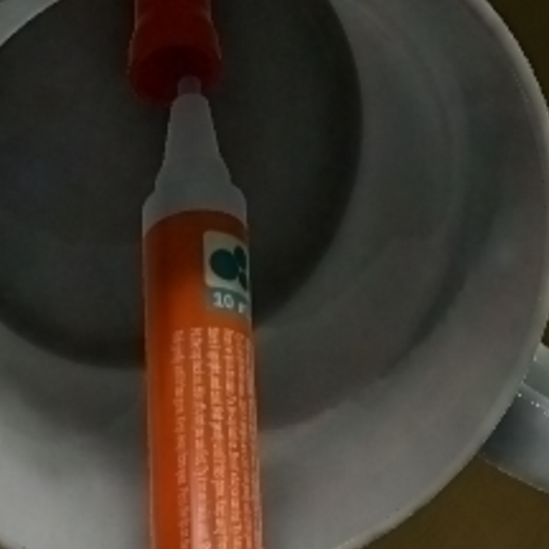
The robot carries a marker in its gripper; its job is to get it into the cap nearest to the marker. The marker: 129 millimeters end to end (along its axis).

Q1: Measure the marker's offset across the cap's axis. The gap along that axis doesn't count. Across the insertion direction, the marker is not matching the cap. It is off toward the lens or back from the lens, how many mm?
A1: Back from the lens, 1.7 mm.
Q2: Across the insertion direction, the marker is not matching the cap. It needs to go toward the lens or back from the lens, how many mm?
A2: Toward the lens, 1.7 mm.
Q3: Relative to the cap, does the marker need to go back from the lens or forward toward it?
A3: Forward toward the lens, 1.7 mm.
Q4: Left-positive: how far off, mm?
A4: -2.3 mm
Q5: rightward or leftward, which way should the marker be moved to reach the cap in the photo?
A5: leftward
